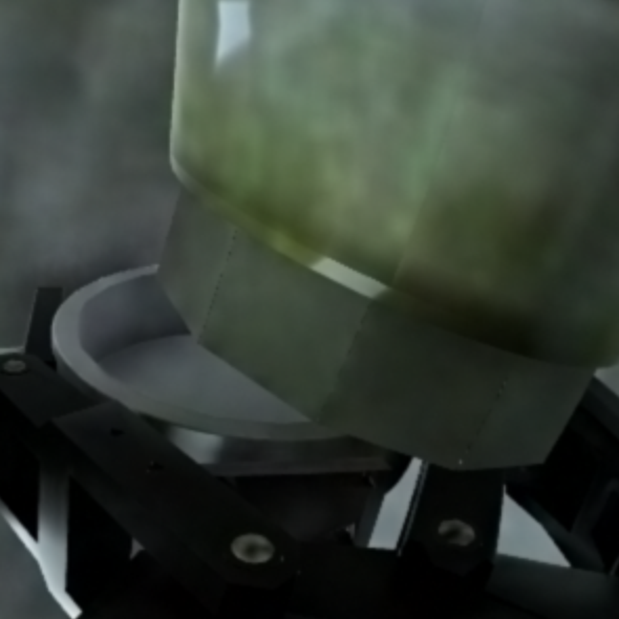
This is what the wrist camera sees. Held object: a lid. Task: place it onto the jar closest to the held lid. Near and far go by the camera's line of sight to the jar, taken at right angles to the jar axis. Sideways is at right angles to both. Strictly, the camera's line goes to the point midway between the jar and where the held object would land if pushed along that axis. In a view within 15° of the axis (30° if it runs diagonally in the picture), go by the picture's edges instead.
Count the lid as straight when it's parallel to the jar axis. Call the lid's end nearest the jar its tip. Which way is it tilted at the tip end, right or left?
left
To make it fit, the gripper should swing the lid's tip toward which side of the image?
Right
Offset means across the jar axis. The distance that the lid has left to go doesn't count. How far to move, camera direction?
21.6 mm toward the camera.
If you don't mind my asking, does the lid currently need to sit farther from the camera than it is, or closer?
closer
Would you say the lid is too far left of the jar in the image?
Yes
